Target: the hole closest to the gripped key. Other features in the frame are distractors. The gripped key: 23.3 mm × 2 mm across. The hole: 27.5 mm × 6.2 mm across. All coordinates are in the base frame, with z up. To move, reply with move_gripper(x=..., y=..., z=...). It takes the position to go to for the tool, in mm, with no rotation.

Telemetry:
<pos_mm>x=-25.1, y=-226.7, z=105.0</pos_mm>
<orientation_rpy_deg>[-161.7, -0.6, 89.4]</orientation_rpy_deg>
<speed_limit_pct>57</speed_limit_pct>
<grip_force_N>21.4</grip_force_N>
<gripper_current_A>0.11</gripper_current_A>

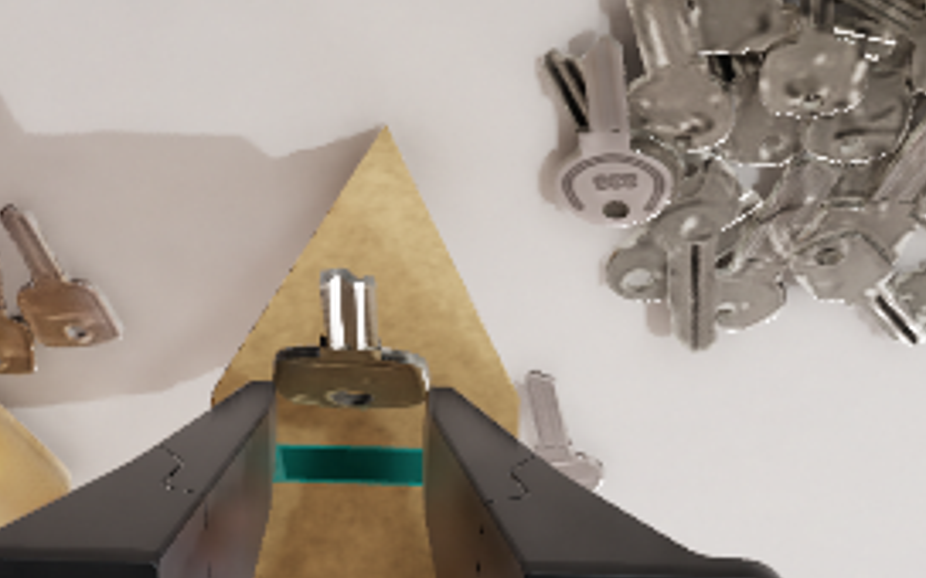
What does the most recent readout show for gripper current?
0.11 A
